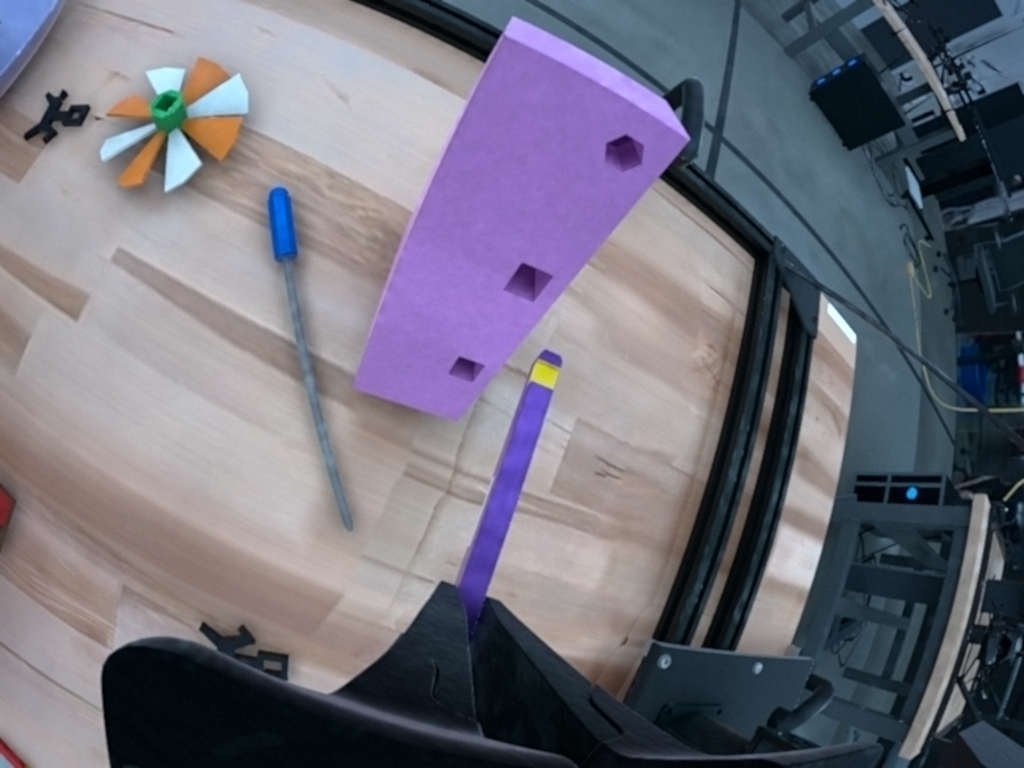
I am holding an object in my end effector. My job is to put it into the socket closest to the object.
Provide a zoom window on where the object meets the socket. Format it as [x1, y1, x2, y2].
[420, 130, 750, 460]
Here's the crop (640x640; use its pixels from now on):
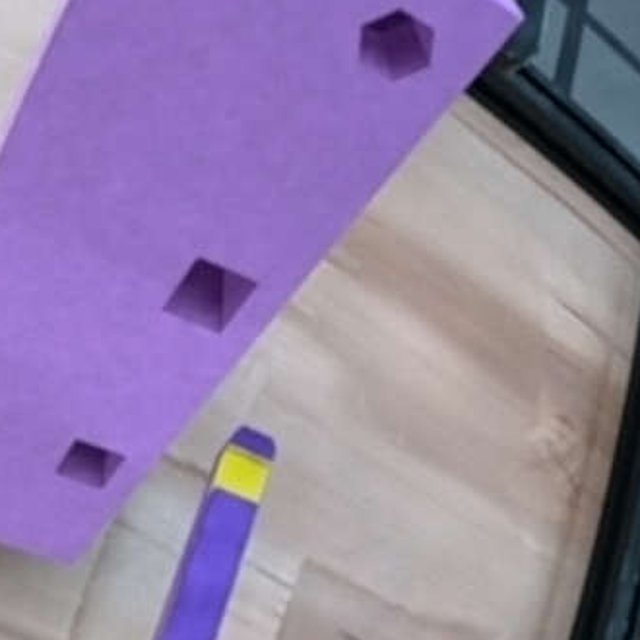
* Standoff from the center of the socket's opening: 26.7 mm
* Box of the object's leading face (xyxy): [221, 419, 280, 460]
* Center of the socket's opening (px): x=209, y=296
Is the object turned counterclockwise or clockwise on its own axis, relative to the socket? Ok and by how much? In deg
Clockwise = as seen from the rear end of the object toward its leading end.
Counterclockwise, 9°
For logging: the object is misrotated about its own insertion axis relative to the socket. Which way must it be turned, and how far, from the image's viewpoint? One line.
clockwise 9 degrees
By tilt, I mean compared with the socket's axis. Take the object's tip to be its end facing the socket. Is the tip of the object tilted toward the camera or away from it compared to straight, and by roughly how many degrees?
Toward the camera, 9°
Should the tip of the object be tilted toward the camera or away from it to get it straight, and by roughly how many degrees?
Away from the camera, 9°
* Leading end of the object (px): x=250, y=440
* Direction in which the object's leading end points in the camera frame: [0.31, -0.85, 0.43]
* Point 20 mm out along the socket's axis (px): x=203, y=394
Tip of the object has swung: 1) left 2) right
2
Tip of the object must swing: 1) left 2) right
1
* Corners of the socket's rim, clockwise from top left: x=197, y=255, x=260, y=282, x=220, y=334, x=160, y=310
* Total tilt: 17°
